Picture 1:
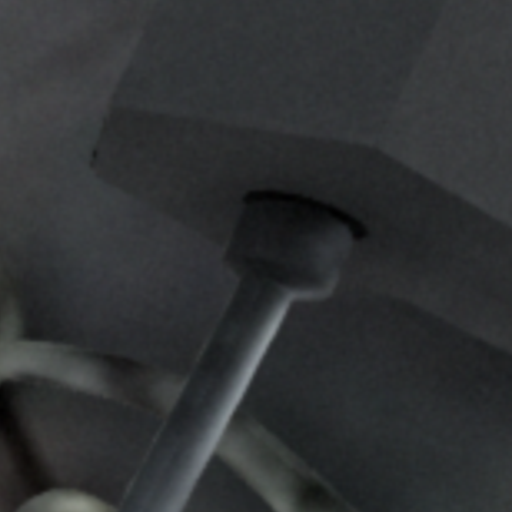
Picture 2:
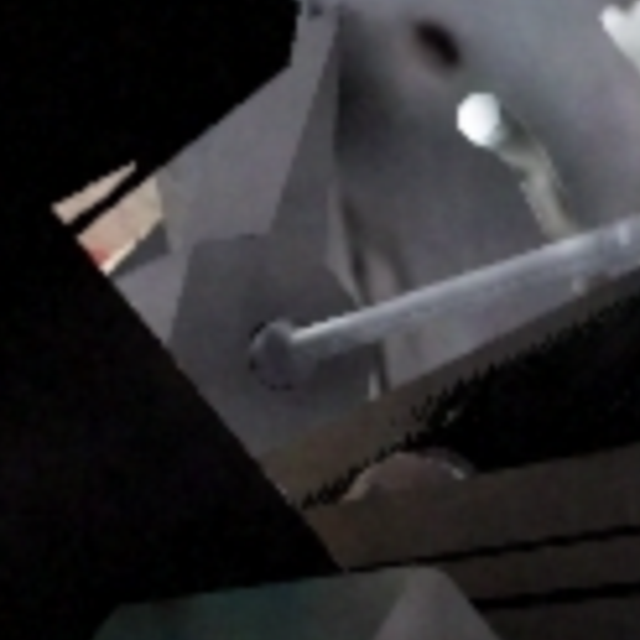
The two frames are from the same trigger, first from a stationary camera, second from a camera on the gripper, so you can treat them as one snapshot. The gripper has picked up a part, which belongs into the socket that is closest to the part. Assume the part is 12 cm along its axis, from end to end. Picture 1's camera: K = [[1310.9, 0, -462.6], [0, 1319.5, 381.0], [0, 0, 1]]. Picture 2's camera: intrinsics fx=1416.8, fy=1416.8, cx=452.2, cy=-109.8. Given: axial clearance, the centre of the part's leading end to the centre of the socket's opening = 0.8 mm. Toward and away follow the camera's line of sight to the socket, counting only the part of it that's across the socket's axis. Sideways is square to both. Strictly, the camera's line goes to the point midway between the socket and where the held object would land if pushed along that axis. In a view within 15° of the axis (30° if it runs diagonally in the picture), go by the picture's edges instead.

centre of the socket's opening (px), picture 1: (303, 215)
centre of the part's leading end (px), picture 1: (298, 223)
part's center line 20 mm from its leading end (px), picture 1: (171, 468)
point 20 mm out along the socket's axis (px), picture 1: (181, 466)
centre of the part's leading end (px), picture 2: (276, 356)
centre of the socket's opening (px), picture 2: (276, 355)
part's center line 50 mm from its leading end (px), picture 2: (541, 266)
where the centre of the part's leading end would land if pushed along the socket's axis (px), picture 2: (272, 358)
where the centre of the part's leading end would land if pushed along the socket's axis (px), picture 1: (303, 212)
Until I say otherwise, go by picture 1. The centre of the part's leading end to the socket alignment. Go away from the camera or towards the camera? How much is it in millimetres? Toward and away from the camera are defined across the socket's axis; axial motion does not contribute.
away, 0.6 mm
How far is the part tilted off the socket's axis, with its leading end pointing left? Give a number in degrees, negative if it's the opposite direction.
-1
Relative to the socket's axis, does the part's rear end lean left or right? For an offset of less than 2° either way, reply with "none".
none
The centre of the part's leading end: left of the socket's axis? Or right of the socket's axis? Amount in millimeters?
left, 0.1 mm
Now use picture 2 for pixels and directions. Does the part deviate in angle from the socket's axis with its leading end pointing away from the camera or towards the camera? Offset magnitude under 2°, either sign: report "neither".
away
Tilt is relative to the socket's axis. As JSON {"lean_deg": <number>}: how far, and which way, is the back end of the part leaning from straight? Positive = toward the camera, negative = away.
{"lean_deg": 6}
